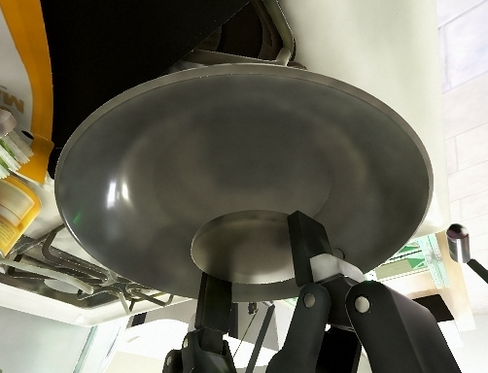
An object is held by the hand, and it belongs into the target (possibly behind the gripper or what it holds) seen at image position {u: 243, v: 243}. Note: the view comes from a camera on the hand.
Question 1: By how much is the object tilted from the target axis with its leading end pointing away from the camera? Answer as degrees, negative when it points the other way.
0
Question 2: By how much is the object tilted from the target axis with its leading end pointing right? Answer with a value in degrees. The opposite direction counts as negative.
0
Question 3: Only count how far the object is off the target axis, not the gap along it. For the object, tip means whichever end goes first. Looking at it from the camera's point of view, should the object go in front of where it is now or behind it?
front
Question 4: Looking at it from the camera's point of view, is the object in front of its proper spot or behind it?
behind
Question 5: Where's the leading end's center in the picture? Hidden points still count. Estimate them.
(254, 248)
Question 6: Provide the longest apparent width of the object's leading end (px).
126 px
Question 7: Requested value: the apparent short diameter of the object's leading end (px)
66 px
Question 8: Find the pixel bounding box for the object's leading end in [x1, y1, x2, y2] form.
[192, 209, 318, 275]
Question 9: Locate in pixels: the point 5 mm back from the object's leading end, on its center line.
(255, 255)
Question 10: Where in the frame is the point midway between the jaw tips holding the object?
(253, 236)
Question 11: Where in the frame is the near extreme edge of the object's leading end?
(255, 208)
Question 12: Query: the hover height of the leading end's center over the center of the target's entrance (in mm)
2.6 mm
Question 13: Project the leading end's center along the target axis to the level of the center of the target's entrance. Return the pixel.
(254, 244)
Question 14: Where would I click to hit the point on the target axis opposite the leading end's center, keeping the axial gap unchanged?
(243, 246)
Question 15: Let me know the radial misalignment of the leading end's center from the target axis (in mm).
7.3 mm
